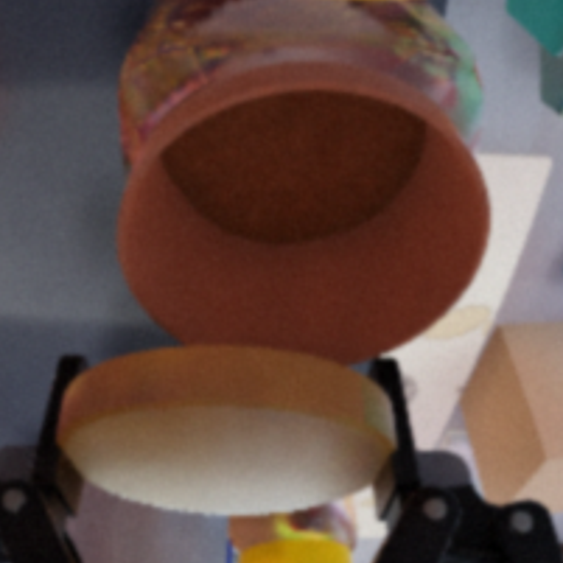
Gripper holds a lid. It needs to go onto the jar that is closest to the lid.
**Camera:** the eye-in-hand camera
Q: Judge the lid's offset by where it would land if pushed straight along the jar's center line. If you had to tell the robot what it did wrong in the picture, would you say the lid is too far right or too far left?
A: I'd say it's too far left.
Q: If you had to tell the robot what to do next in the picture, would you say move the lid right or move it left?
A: I'd say move it right.
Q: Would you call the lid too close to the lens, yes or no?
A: No
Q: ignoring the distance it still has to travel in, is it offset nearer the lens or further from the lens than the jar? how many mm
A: further from the lens, 47.4 mm
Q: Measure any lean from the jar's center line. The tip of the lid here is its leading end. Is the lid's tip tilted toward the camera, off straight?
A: Yes.
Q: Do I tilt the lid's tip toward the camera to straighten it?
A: No.
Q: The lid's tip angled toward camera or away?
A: toward
